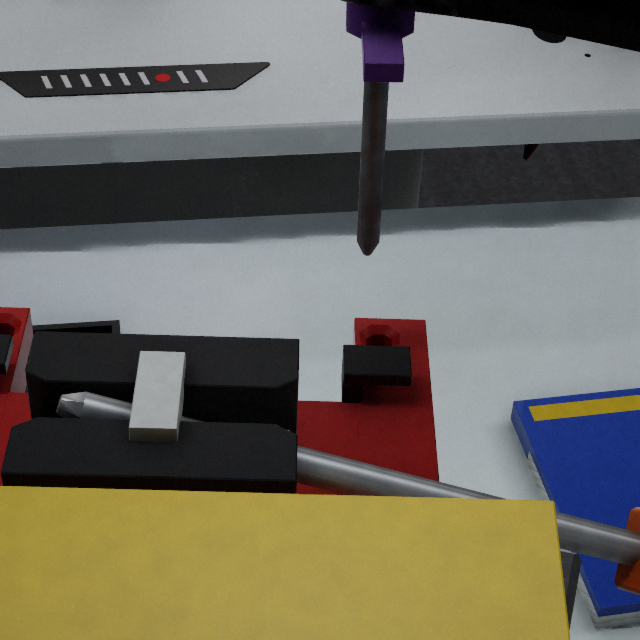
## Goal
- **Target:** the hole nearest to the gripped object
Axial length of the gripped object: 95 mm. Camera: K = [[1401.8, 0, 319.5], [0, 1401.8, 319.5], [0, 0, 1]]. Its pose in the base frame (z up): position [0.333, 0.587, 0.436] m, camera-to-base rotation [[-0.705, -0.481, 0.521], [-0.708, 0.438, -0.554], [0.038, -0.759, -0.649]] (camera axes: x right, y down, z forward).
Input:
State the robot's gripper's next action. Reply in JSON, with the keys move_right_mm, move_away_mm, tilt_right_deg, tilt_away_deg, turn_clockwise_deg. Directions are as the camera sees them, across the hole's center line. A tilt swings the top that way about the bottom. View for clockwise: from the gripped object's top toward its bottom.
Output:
{"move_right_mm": 5.3, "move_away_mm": -1.6, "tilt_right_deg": 1, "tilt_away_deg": 0, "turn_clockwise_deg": 0}
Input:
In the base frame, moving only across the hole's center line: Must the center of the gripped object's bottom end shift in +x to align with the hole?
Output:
No
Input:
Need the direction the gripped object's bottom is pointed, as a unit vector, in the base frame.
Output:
[-0.01, -0.01, -1.00]
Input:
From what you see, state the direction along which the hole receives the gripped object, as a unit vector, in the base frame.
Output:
[0.00, 0.00, -1.00]
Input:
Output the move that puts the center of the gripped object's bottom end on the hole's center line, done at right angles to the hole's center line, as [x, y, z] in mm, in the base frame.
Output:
[-5.1, -2.2, 0.0]
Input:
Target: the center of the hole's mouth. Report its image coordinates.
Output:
(379, 337)
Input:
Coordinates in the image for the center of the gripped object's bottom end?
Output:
(367, 253)
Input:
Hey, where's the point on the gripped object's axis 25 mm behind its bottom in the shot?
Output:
(371, 177)
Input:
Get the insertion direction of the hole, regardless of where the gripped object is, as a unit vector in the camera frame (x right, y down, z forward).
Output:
[-0.04, 0.76, 0.65]
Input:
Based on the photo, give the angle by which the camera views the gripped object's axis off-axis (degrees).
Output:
52
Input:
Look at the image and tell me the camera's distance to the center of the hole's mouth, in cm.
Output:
39.8 cm
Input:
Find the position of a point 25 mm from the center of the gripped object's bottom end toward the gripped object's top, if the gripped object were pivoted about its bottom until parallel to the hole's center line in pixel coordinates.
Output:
(373, 177)
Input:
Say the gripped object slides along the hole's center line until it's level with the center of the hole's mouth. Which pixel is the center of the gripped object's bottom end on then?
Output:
(361, 332)
